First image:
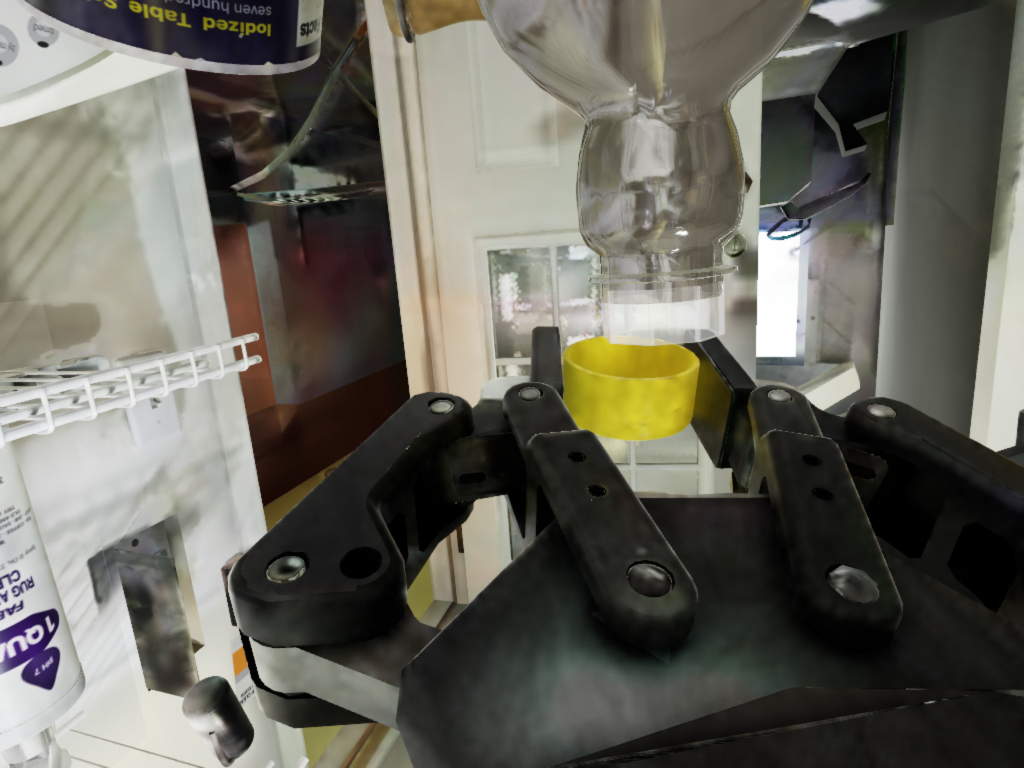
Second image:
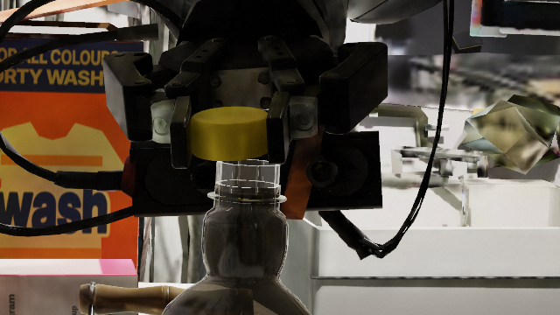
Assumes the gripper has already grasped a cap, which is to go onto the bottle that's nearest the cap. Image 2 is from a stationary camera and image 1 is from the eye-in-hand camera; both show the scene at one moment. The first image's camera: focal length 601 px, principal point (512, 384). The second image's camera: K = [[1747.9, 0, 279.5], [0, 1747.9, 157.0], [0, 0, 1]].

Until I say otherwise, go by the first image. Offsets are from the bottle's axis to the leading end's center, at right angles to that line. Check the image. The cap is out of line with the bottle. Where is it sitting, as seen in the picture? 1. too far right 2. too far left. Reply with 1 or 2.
2
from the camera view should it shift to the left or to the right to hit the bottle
to the right
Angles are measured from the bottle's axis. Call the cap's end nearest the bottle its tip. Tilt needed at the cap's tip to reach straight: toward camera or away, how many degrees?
Away, 9°
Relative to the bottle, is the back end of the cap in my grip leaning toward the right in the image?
No
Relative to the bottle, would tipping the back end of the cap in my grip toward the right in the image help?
Yes
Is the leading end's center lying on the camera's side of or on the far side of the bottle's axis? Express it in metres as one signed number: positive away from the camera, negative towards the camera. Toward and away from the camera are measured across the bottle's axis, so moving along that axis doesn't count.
0.0022
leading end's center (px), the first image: (630, 355)
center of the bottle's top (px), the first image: (662, 336)
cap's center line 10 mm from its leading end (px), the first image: (627, 391)
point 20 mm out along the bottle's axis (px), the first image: (663, 414)
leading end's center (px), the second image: (231, 150)
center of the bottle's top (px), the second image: (248, 162)
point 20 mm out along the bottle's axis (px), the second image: (250, 116)
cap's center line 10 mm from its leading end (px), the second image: (230, 128)
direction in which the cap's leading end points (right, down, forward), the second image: [0.05, 0.96, 0.26]
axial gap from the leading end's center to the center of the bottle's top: 0.0049 m
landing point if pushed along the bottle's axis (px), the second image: (231, 162)
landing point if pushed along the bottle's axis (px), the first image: (629, 336)
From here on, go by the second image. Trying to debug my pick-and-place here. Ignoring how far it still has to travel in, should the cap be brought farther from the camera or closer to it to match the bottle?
Farther
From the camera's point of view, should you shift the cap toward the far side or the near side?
The far side
